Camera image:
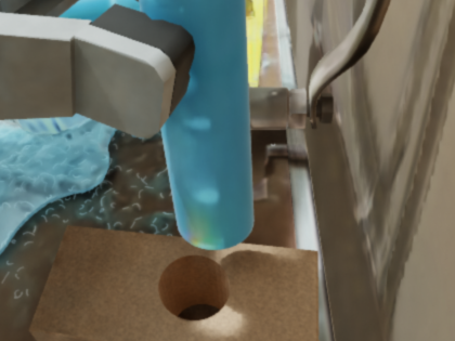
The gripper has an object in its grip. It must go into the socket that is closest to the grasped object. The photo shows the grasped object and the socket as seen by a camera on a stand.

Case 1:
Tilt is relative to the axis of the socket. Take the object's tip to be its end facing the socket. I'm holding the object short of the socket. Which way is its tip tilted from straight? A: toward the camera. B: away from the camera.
A

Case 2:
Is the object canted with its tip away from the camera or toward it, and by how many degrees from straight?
Tip toward the camera, 8°

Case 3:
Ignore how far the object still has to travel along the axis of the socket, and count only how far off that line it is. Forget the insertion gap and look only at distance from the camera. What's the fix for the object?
Move it toward the camera.
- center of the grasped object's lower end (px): (215, 221)
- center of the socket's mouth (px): (193, 286)
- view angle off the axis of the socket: 28 degrees
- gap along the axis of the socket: 24 mm
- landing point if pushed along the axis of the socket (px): (219, 265)
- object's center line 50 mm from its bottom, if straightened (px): (200, 81)
